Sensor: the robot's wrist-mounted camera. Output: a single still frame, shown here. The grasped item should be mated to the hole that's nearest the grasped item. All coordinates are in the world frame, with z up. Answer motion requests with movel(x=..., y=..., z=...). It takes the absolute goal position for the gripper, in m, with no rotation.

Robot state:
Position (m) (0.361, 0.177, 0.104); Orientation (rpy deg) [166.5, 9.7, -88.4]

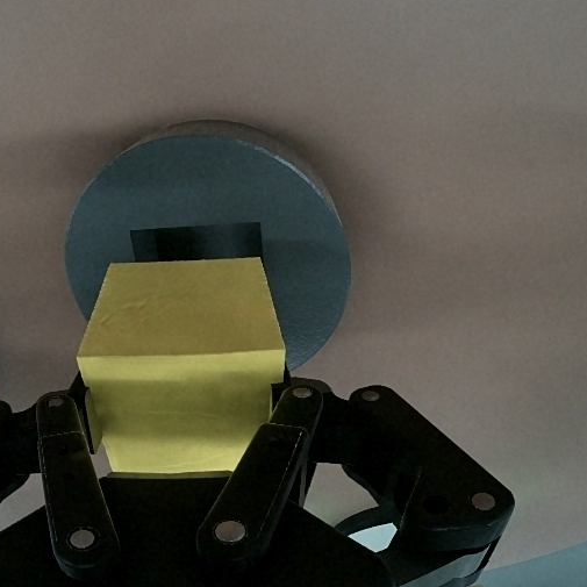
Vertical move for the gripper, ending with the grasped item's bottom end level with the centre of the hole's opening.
movel(x=0.361, y=0.177, z=0.072)
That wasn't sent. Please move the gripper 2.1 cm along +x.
movel(x=0.382, y=0.177, z=0.104)
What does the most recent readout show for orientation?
[166.5, 9.7, -88.4]
